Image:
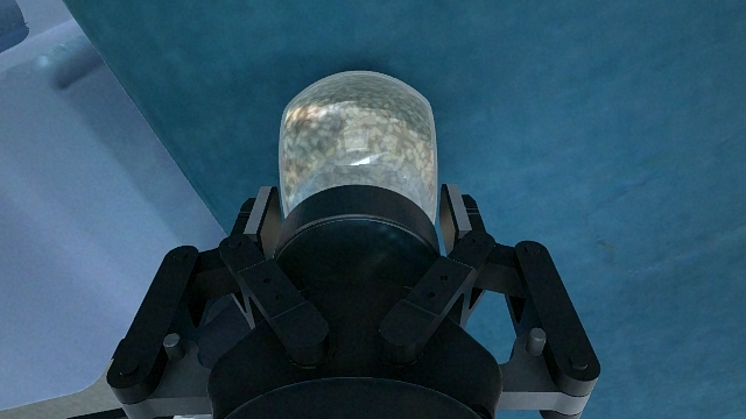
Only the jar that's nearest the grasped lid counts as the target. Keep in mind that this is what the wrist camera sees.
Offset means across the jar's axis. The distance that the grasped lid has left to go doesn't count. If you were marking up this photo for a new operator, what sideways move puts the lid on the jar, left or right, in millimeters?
Right, 0.9 mm
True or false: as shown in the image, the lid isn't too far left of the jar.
False
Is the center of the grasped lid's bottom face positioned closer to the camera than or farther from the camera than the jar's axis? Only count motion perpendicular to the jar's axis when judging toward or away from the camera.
farther
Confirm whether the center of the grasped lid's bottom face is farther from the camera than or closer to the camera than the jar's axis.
farther
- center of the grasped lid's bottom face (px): [358, 250]
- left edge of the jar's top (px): [286, 241]
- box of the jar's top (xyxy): [287, 180, 434, 293]
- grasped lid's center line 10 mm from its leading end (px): [357, 267]
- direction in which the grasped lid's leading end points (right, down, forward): [-0.01, -0.59, 0.81]
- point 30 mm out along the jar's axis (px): [360, 296]
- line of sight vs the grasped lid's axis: 41°
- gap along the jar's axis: 2.4 mm
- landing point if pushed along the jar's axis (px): [358, 246]
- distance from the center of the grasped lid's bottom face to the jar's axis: 2.7 mm
